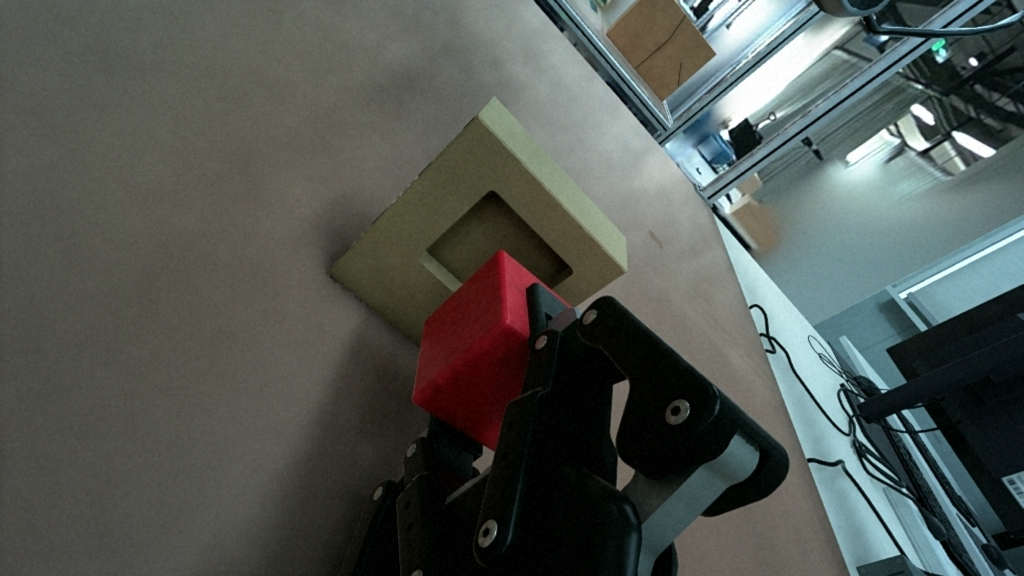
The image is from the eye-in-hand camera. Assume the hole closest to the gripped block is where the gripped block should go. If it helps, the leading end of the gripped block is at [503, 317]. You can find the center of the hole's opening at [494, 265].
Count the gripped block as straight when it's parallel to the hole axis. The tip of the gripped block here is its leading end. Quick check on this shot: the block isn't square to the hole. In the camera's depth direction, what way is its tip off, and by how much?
Away from the camera, 4°
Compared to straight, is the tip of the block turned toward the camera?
No
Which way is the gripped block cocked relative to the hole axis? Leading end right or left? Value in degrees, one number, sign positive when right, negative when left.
-11
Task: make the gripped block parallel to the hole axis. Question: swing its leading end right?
Yes
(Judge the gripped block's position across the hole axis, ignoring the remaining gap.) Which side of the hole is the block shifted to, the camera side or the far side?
The far side, 11.7 mm.
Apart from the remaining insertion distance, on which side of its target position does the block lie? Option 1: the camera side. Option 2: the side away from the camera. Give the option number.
2
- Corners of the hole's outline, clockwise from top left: [415, 258], [492, 187], [575, 272], [495, 330]
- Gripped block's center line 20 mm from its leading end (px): [504, 346]
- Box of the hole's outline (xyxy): [415, 187, 575, 330]
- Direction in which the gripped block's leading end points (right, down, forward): [-0.05, -0.53, 0.85]
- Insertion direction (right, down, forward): [0.16, -0.53, 0.83]
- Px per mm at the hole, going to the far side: 1.9
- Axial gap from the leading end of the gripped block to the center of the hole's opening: 0.0187 m
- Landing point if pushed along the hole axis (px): [510, 293]
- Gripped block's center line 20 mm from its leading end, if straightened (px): [494, 346]
